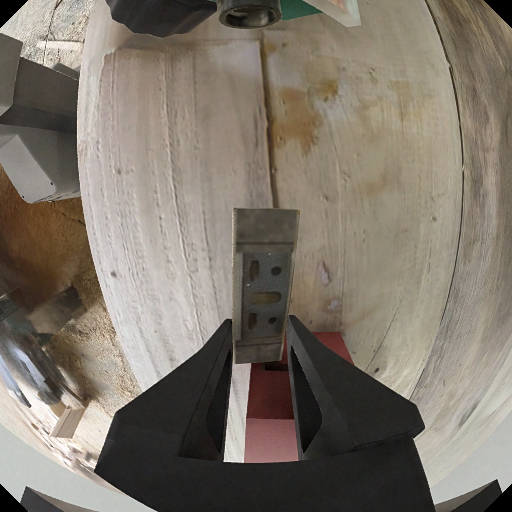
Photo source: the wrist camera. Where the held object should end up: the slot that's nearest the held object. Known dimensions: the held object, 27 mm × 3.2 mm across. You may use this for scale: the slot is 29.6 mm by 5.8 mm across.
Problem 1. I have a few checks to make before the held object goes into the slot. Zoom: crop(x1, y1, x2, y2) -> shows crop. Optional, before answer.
crop(140, 170, 390, 420)
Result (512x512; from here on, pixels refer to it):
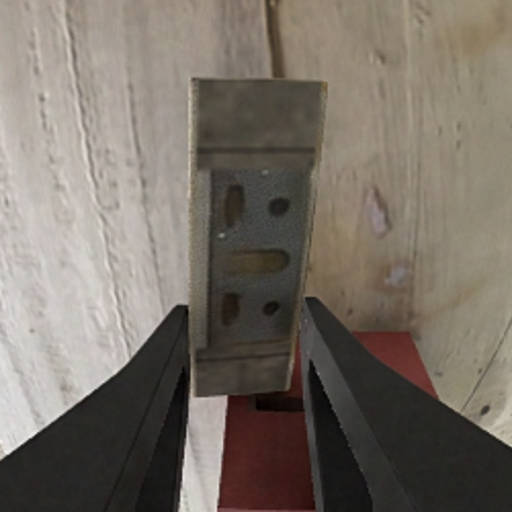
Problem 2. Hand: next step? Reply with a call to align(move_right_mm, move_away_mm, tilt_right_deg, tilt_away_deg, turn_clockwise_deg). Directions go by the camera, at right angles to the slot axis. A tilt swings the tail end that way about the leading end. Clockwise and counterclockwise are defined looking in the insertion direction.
align(19.3, -0.8, 0, 4, 12)
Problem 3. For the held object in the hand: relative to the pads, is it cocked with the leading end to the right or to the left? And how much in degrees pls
Left, 3 degrees
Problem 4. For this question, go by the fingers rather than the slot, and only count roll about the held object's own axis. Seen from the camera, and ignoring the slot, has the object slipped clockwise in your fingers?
No
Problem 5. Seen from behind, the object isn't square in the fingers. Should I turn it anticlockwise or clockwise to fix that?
clockwise
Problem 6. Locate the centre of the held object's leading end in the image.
(240,391)
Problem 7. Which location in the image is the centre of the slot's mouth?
(310,405)
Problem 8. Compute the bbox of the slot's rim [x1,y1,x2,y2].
[255, 395, 365, 412]
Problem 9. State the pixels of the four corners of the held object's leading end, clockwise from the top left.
(189,390), (287,382), (290,390), (190,398)
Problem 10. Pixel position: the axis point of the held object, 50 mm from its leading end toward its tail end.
(251,227)
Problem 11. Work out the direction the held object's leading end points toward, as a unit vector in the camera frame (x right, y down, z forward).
[-0.05, 0.93, 0.36]
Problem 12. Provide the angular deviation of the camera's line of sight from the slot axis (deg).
46 degrees
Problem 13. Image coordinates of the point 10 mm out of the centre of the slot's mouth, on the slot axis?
(315,377)
